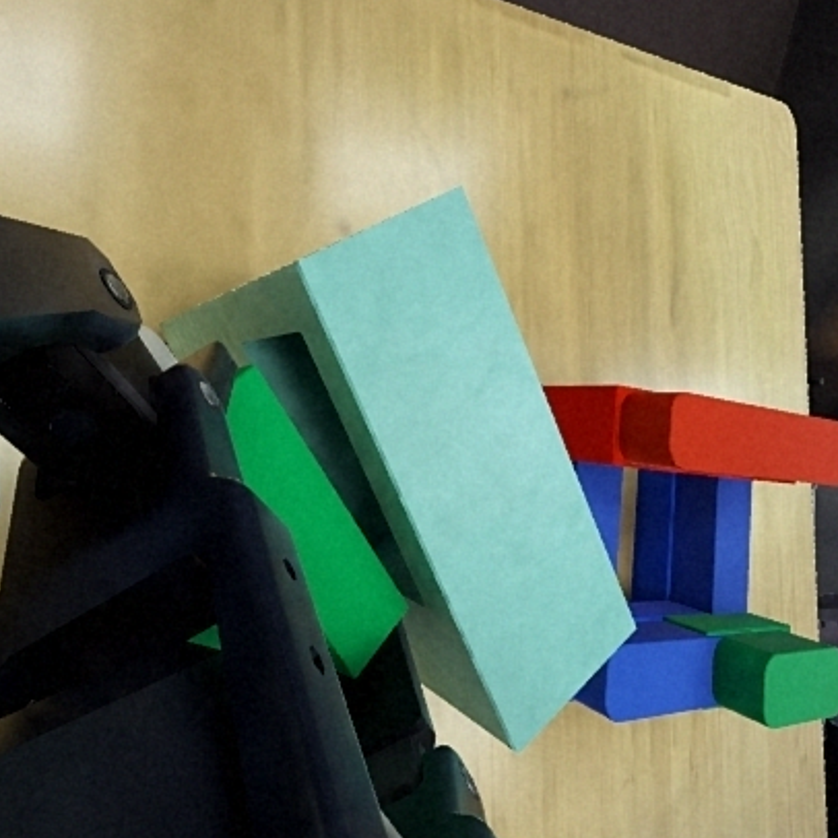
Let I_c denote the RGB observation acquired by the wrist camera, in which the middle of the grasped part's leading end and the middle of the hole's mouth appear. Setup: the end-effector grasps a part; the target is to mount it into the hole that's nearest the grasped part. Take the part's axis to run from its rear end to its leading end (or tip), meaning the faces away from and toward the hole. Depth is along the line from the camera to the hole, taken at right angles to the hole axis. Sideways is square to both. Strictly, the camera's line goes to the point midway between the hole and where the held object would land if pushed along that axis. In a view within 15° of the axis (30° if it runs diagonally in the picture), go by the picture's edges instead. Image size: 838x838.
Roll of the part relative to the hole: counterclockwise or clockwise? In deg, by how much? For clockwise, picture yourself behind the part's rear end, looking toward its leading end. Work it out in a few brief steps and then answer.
Across its leading end, its midline runs from (219, 372) to (364, 595)
Matched to the hole, that would run from (219, 372) to (363, 595)
So it's rolled about 1° counterclockwise
Answer: 1° counterclockwise
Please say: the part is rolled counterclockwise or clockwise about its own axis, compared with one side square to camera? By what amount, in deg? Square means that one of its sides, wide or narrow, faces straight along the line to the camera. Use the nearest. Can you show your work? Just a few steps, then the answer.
Across its leading end, its midline runs from (219, 372) to (364, 595)
Square to the camera, that would run from (201, 389) to (395, 596)
So it's rolled about 24° clockwise
Answer: 24° clockwise
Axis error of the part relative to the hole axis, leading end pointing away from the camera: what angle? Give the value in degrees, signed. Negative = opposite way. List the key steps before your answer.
Leading end at (295, 489)
10 mm back along its center line: (264, 519)
If it were straight, that would be at (258, 513)
The difference has a component of 1.3 px toward the camera
At about 1.08 px/mm, that's 1.3 / 1.08 = 1.2 mm
Its rear end leans asin(1.2 / 10) = 7° that way, so its leading end points away from the camera
Answer: 7
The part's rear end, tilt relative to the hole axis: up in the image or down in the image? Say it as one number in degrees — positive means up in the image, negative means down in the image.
-10
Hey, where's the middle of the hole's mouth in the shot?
(327, 465)
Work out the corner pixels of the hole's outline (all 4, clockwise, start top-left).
(241, 342), (300, 330), (426, 608), (346, 565)
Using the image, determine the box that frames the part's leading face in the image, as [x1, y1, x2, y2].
[189, 363, 410, 609]
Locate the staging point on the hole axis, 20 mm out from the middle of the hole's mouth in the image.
(256, 511)
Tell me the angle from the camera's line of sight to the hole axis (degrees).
69
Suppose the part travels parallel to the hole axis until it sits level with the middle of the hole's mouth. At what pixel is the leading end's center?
(330, 466)
